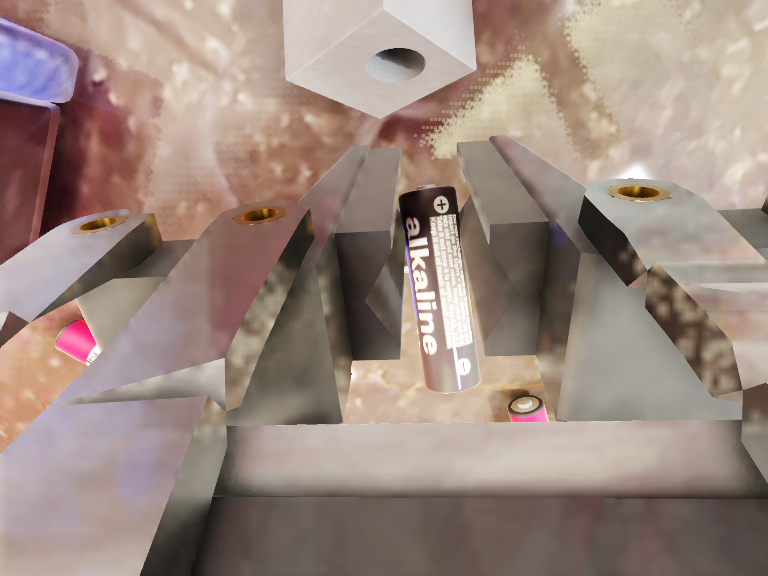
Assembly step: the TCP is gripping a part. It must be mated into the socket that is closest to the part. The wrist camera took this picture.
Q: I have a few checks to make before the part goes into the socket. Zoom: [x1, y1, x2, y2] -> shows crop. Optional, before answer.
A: [230, 40, 650, 460]
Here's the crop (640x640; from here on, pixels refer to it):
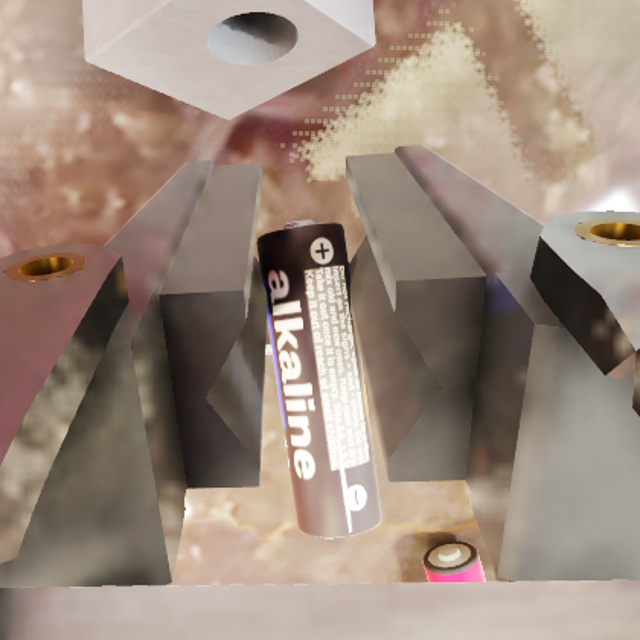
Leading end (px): (297, 222)
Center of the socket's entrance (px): (252, 40)
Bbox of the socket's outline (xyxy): [207, 12, 298, 64]
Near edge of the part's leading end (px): (299, 216)
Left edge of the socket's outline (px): (207, 44)
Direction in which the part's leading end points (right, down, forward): [-0.15, -0.98, -0.09]
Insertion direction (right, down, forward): [-0.05, -1.00, 0.07]
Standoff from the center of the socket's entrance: 30.7 mm
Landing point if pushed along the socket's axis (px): (286, 39)
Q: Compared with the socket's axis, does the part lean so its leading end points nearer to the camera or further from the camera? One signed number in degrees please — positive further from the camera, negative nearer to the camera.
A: -9.8
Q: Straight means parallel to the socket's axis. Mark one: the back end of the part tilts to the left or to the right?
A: right
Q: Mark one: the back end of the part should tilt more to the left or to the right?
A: left
